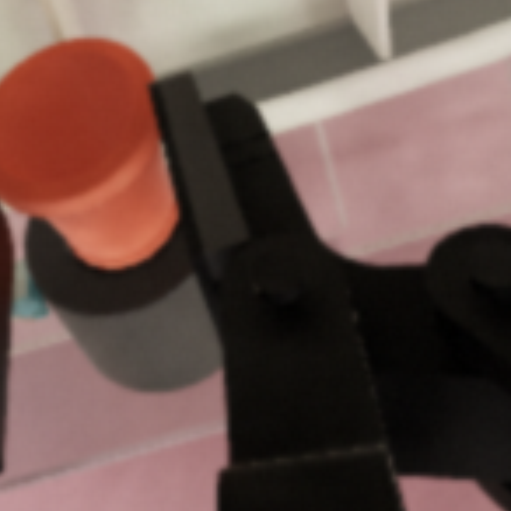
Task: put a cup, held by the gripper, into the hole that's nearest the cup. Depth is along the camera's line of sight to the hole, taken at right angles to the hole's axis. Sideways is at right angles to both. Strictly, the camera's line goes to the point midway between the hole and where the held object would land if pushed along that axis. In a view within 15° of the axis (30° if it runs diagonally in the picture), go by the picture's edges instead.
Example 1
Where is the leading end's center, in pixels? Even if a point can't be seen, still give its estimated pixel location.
(122, 210)

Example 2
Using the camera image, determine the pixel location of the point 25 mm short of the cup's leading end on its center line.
(72, 129)

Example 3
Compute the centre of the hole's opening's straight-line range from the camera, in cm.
17.5 cm

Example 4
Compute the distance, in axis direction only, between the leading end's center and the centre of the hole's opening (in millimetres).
19.6 mm

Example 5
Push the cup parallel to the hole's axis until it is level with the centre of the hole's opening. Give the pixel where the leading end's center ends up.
(158, 273)

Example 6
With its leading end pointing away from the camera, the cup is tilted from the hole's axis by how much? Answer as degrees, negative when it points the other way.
7

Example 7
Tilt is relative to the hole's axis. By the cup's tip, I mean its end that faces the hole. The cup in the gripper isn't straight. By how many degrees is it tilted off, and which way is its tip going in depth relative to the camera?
7°, tip away from the camera

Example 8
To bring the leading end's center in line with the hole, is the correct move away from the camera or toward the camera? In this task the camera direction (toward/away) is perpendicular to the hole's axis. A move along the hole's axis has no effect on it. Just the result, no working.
Away
